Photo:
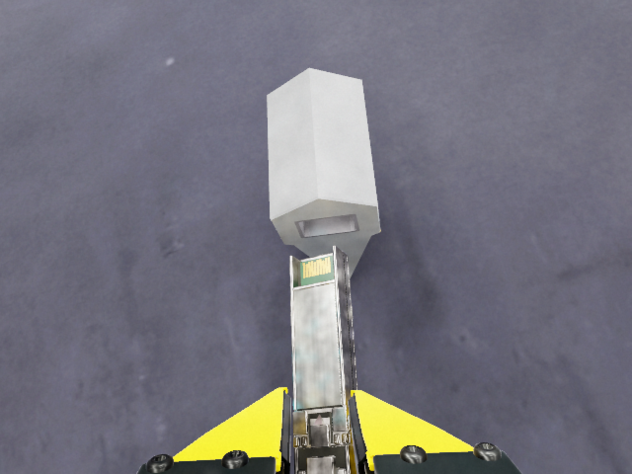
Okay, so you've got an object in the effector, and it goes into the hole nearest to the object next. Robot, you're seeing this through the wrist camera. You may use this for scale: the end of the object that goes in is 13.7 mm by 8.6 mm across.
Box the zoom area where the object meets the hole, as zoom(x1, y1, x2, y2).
zoom(110, 120, 460, 470)
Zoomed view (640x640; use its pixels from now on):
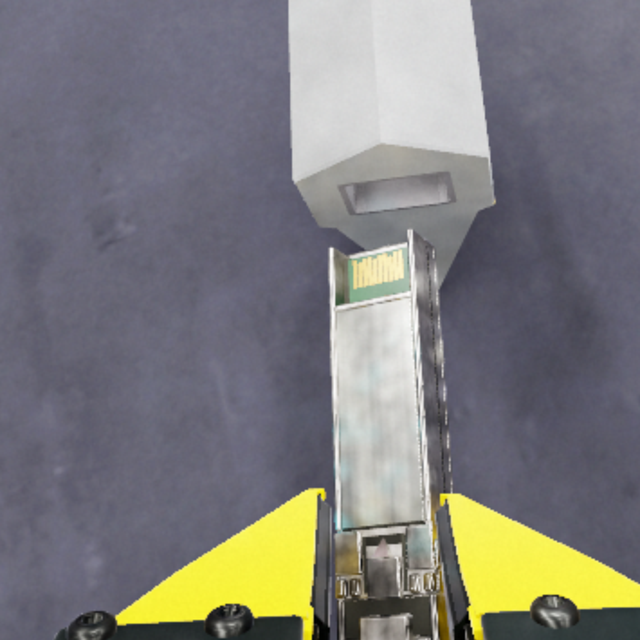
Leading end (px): (381, 243)
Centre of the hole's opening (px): (398, 194)
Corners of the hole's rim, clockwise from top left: (343, 186), (444, 173), (450, 201), (355, 213)
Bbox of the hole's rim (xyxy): [343, 173, 450, 213]
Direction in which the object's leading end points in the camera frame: [-0.04, -0.91, 0.42]
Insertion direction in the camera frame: [-0.06, -0.90, 0.42]
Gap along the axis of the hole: 8 mm
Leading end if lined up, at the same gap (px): (402, 243)
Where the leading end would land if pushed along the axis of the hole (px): (378, 193)
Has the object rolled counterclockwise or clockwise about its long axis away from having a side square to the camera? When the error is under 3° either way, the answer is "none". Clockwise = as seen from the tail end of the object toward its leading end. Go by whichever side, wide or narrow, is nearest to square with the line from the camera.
Counterclockwise
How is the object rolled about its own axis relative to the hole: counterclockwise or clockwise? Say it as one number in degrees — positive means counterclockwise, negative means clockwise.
17
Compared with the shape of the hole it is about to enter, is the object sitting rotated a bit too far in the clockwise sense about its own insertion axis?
No
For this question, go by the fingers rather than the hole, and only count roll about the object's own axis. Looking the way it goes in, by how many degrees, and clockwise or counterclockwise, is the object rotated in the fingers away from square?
It's rotated 27° counterclockwise away from square.
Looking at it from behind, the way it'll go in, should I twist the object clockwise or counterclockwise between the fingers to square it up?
clockwise
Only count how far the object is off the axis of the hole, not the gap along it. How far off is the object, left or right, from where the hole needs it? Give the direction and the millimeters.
3 mm left
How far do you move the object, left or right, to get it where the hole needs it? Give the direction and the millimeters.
3 mm right
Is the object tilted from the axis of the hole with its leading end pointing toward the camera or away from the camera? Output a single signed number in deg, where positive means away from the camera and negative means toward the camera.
0
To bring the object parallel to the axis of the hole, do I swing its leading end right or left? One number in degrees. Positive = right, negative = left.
-1
